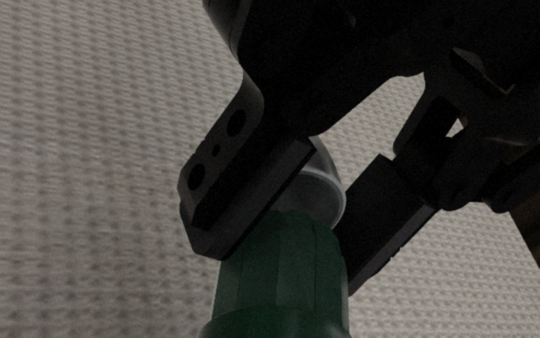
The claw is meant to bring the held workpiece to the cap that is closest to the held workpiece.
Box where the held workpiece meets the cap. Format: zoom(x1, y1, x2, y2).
zoom(150, 48, 440, 338)
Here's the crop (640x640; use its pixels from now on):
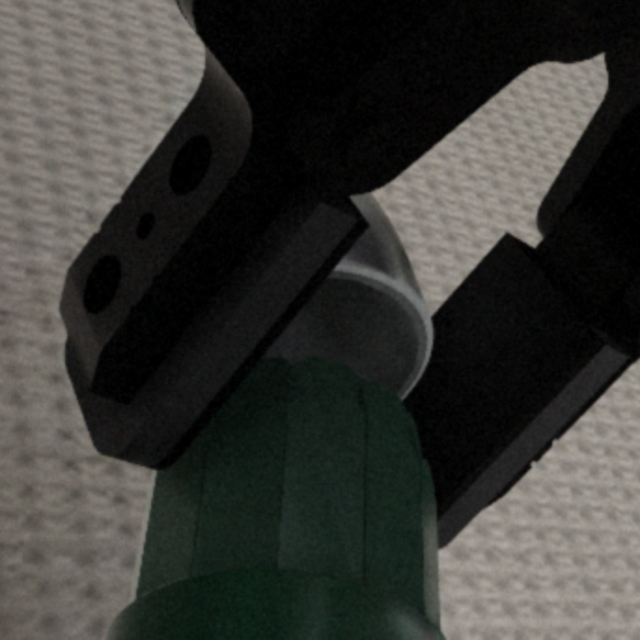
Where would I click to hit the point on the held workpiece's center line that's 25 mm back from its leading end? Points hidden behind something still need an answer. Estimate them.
(282, 619)
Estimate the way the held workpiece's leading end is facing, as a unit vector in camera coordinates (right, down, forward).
[0.07, -0.67, 0.74]
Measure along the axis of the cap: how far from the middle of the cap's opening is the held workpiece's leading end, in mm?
7.7 mm
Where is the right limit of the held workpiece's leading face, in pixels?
(420, 429)
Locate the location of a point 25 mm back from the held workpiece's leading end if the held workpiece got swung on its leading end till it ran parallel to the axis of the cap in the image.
(344, 627)
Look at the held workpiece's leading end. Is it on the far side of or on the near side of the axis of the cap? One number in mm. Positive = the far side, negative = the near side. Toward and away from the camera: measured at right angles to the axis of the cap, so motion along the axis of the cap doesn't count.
+3.3
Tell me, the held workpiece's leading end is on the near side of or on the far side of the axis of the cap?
far side
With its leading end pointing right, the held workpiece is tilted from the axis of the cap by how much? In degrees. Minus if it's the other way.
+14
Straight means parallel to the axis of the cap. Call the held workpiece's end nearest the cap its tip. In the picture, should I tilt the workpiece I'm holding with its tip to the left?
Yes
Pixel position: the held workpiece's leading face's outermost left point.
(173, 447)
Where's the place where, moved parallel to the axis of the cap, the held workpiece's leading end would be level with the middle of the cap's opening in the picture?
(281, 388)
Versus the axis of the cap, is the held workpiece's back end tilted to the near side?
yes
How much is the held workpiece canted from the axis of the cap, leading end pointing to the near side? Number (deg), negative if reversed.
-9
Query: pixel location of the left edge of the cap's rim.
(144, 408)
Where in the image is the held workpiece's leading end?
(294, 438)
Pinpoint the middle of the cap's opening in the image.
(281, 372)
